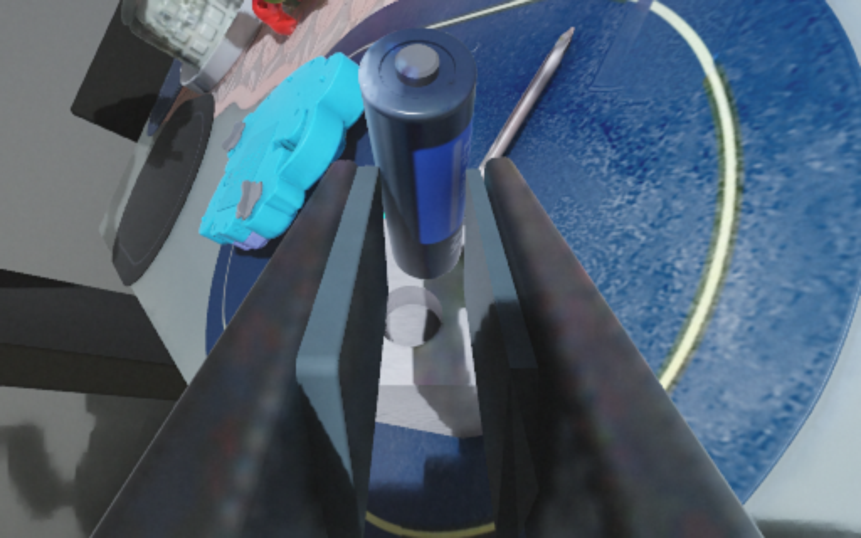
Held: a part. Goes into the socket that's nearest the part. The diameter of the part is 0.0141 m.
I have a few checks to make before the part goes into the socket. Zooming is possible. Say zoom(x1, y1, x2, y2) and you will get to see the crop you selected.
zoom(170, 0, 640, 470)
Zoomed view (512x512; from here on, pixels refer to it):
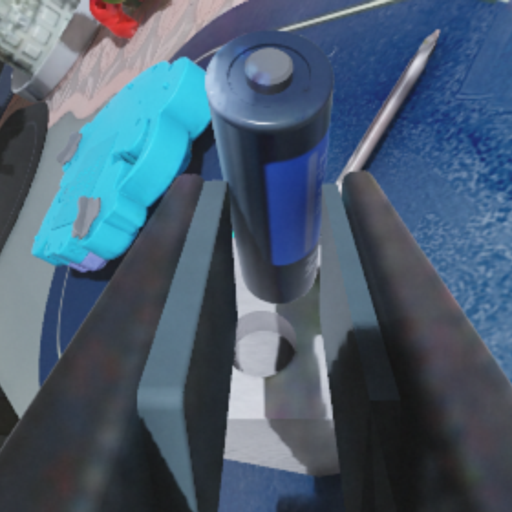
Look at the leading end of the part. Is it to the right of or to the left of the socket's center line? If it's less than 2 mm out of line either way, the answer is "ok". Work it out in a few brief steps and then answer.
Leading end at [279, 271], socket at [260, 342]
Gap along the axis ≈ 33.0 mm
Pushed straight in, it lands at [283, 342]
Its miss has a component of 22.6 px right
Scale that way ≈ 4.18 px/mm
Offset = 22.6 / 4.18 = 5.4 mm
=> right
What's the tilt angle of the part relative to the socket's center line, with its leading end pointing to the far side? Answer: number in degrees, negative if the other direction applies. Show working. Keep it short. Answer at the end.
Leading end at [279, 271]
50 mm back along its center line: [268, 66]
If it were straight, that would be at [265, 35]
The difference has a component of 29.4 px to the near side
At about 6.17 px/mm, that's 29.4 / 6.17 = 4.8 mm
Its rear end leans asin(4.8 / 50) = 6° that way, so its leading end points to the far side
=> 6
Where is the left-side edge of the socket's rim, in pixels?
[224, 346]
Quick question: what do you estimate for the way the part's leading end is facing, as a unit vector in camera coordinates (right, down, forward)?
[0.02, 0.40, 0.92]
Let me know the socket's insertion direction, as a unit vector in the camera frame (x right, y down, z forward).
[0.02, 0.48, 0.87]
